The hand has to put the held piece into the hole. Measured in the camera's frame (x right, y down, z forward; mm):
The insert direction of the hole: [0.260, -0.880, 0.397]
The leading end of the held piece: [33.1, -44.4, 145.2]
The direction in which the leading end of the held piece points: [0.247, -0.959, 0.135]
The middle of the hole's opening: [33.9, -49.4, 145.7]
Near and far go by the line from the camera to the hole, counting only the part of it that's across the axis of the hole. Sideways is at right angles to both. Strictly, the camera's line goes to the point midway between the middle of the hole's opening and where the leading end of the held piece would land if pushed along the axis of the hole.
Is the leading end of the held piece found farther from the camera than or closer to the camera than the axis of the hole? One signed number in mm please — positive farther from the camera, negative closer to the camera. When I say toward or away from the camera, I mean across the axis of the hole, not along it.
1.6

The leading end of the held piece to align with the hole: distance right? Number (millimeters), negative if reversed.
-0.3

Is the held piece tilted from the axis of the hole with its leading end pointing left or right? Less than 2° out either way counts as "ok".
ok

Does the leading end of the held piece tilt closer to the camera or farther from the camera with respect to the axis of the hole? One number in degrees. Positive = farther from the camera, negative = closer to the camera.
-16
